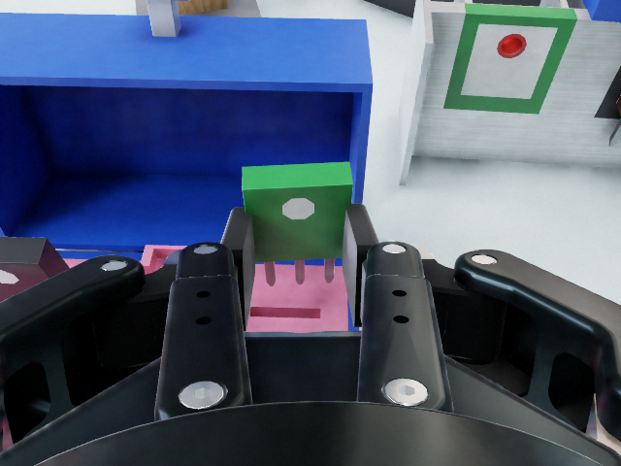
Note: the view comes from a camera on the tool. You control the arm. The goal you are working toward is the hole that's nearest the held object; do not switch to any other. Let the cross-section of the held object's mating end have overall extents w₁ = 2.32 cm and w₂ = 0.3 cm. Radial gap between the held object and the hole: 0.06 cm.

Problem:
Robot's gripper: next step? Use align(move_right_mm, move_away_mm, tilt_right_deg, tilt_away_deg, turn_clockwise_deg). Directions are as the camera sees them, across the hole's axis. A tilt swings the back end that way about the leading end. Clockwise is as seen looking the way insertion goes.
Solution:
align(-5.6, -6.7, 0, 0, 6)

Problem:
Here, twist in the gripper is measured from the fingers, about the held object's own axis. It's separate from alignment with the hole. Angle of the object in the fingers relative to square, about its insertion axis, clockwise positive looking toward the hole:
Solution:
-3°

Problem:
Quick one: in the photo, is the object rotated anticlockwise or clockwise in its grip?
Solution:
It's rotated anticlockwise in its grip.
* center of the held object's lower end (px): (300, 283)
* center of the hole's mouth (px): (285, 312)
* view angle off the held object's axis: 33 degrees
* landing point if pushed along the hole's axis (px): (300, 295)
